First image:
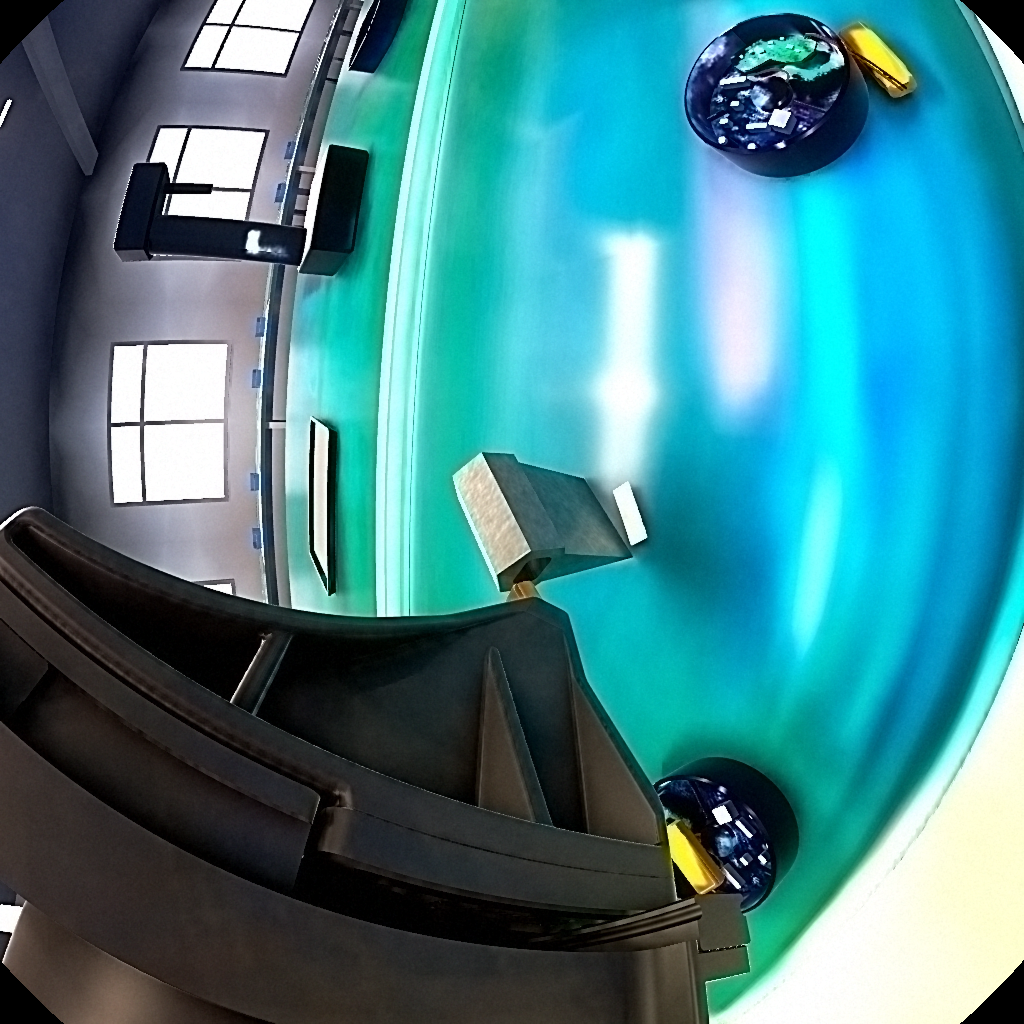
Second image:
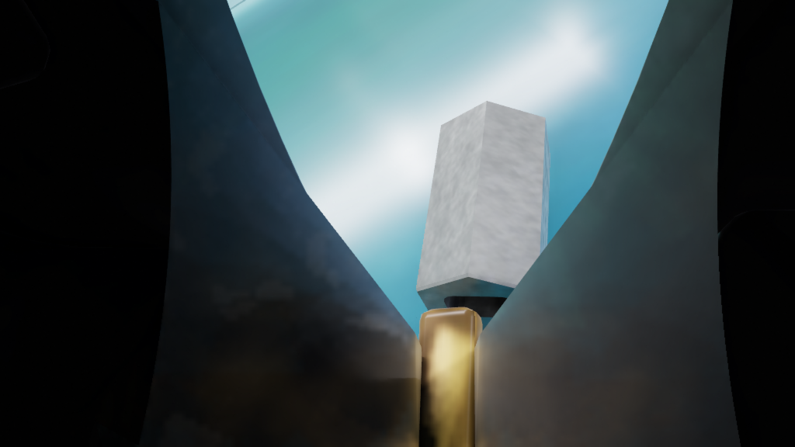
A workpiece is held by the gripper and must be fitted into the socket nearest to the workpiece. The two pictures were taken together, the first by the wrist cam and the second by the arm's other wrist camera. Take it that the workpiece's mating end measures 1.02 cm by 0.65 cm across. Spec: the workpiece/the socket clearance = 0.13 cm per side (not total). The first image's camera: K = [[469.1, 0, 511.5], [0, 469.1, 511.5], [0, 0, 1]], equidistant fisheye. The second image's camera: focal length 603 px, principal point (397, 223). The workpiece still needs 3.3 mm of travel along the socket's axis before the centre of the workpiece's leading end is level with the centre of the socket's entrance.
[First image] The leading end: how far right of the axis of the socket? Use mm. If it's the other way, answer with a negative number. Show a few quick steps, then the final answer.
Leading end at (516, 589), socket at (531, 570)
Gap along the axis ≈ 3.3 mm
Pushed straight in, it lands at (512, 580)
Its miss has a component of 22.0 px left
Scale that way ≈ 3.45 px/mm
Offset = 22.0 / 3.45 = 6.4 mm
Final answer: -6.4
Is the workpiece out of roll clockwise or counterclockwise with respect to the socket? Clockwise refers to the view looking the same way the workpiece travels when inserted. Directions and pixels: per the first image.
counterclockwise
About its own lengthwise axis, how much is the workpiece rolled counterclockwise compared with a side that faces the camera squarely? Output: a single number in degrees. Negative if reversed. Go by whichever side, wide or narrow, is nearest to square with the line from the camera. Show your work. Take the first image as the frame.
Across its leading end, its midline runs from (507, 592) to (525, 587)
Square to the camera, that would run from (507, 595) to (526, 584)
So it's rolled about 34° clockwise
Final answer: -34
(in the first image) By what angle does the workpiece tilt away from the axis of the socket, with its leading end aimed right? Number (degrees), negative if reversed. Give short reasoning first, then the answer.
Leading end at (516, 589)
10 mm back along its center line: (533, 617)
If it were straight, that would be at (530, 619)
The difference has a component of 3.5 px right
At about 3.59 px/mm, that's 3.5 / 3.59 = 1.0 mm
Its tail end leans asin(1.0 / 10) = 6° that way, so its leading end points left
Final answer: -6
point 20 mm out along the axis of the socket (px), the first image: (561, 629)
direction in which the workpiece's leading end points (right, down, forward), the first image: [-0.47, -0.71, 0.53]
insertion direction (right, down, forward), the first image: [-0.38, -0.76, 0.53]
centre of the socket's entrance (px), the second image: (481, 307)
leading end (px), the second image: (451, 312)
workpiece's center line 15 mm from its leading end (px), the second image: (448, 401)
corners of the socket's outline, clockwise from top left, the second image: (440, 295), (513, 297), (520, 318), (451, 316)
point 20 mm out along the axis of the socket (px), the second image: (470, 420)
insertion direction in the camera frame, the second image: [0.15, -0.85, 0.50]
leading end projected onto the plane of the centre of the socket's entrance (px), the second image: (453, 294)
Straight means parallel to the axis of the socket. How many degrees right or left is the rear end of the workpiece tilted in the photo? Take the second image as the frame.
5° right.
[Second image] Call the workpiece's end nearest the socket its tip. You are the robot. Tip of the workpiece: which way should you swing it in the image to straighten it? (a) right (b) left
a
